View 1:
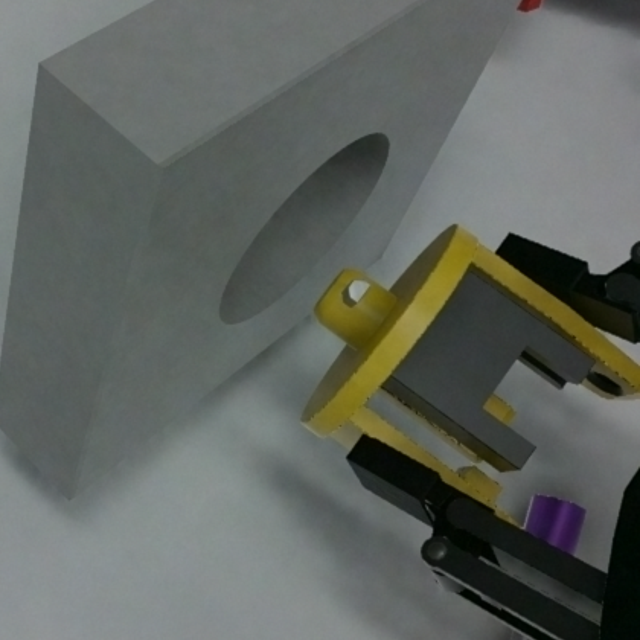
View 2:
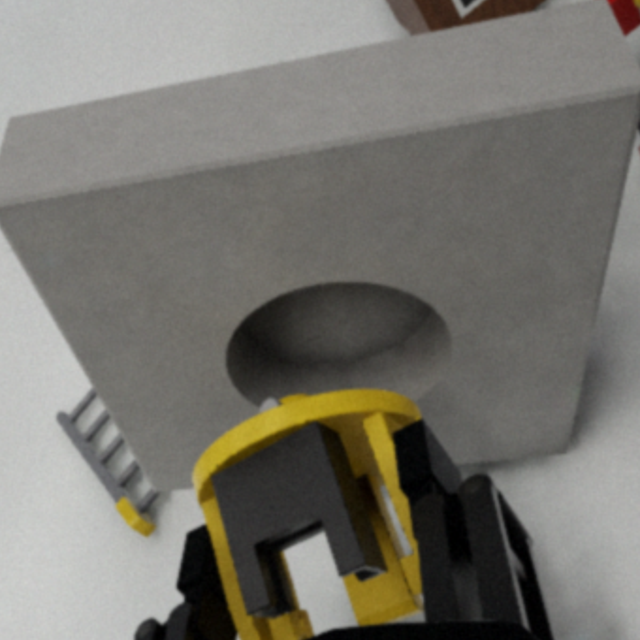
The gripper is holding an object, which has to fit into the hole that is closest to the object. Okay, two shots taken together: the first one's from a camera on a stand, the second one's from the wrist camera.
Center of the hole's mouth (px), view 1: (305, 232)
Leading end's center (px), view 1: (328, 289)
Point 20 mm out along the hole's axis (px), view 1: (365, 282)
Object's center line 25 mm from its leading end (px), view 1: (413, 351)
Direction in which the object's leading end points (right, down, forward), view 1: [-0.79, -0.60, 0.12]
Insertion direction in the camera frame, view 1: [-0.67, -0.65, 0.37]
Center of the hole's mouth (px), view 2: (336, 360)
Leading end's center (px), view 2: (290, 406)
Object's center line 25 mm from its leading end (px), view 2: (318, 490)
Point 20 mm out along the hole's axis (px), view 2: (341, 419)
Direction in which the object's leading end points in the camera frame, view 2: [-0.23, -0.85, 0.47]
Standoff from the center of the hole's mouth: 17 mm
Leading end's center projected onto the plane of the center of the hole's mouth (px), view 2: (289, 357)
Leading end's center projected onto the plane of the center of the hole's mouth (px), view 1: (277, 245)
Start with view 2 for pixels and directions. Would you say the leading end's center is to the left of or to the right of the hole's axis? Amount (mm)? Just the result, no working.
13 mm left
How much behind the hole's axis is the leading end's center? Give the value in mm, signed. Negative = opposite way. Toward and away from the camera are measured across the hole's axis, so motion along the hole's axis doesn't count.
-3
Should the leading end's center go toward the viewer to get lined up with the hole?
No
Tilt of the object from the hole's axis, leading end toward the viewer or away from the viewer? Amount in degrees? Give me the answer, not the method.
8.3 degrees toward
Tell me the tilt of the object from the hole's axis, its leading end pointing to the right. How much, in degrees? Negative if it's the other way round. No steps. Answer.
-14.3
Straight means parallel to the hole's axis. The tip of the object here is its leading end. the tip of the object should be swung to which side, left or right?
right
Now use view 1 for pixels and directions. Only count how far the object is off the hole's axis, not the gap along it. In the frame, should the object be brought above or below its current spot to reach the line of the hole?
Above
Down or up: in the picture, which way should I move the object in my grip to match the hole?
up
